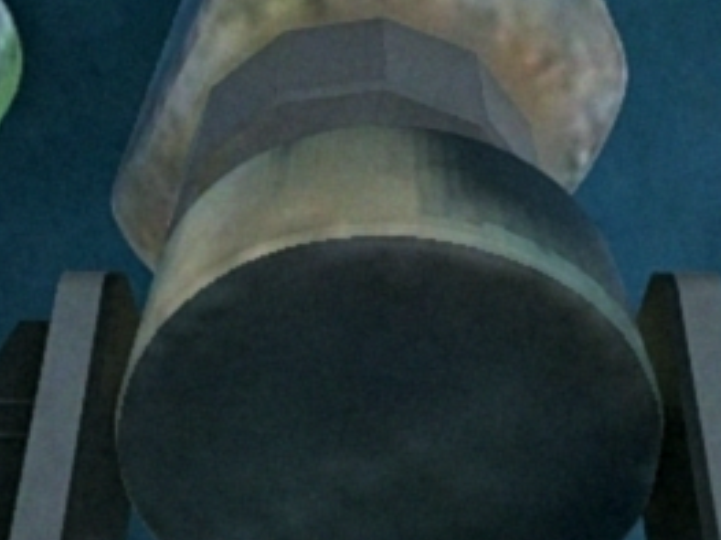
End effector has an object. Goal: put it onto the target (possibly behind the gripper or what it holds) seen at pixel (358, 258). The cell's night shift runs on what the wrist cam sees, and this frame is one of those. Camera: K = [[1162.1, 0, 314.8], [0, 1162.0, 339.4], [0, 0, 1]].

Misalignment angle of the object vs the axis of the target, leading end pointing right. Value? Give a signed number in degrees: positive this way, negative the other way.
0

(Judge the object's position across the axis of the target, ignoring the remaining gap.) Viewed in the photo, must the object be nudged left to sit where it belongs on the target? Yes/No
Yes

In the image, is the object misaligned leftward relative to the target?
No
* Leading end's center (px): (383, 338)
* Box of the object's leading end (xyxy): [148, 124, 623, 508]
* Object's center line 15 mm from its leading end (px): (384, 413)
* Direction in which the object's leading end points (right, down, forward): [0.04, -0.59, 0.80]
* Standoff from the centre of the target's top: 19.5 mm
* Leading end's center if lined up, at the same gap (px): (356, 341)
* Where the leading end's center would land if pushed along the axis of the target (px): (382, 255)
